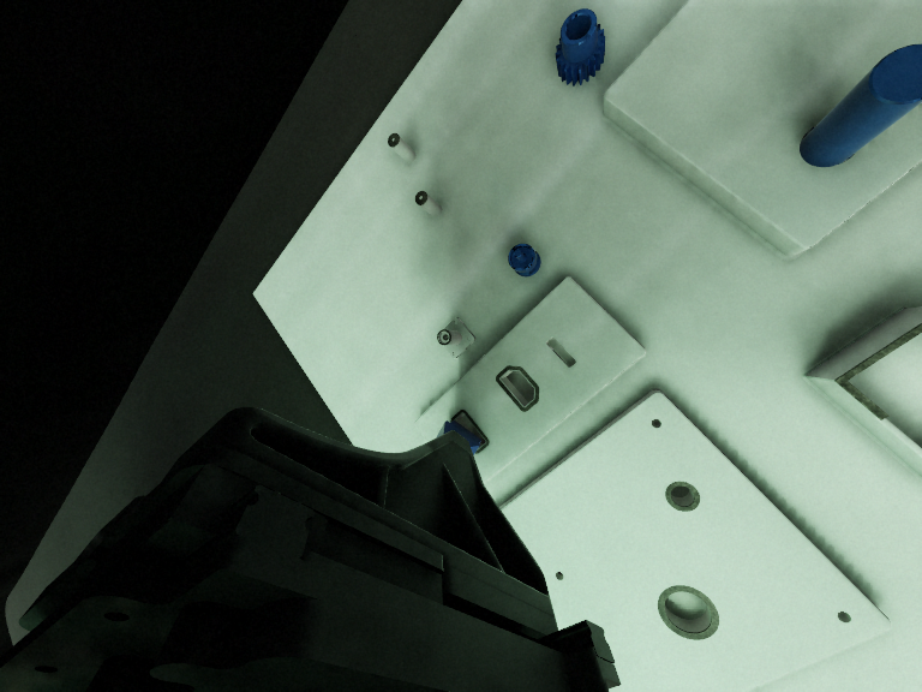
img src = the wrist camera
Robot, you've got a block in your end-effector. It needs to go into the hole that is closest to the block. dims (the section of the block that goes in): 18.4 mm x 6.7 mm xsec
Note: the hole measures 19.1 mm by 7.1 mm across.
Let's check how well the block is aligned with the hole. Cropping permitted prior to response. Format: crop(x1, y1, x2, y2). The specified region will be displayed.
crop(410, 360, 540, 490)
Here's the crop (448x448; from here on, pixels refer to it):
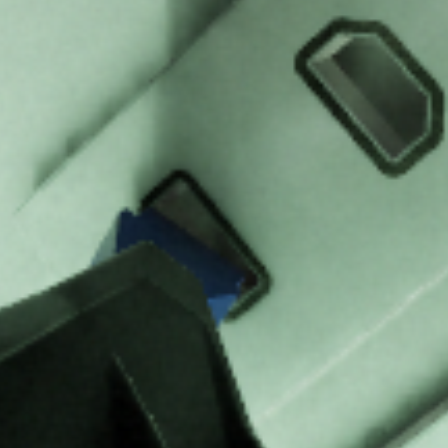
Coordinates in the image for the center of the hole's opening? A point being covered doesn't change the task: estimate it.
(203, 245)
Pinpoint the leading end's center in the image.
(187, 256)
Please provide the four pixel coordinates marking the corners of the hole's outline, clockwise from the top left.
(149, 210), (180, 182), (258, 281), (226, 308)
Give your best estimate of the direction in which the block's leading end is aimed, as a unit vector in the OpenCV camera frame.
[0.34, -0.04, 0.94]
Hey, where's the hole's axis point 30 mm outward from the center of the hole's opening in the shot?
(121, 296)
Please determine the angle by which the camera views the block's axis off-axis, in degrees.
25°
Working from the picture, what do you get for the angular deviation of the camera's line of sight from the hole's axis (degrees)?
25°
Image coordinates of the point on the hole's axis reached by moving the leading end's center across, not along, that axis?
(200, 246)
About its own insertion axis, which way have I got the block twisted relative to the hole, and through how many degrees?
Counterclockwise, through 17 degrees.
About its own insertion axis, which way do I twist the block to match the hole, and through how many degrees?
Clockwise, through 17 degrees.
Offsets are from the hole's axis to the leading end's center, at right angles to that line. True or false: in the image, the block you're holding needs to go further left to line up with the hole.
False
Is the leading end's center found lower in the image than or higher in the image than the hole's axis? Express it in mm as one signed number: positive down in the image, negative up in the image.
+1.6
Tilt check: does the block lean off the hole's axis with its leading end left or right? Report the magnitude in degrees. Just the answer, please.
Left, 2°
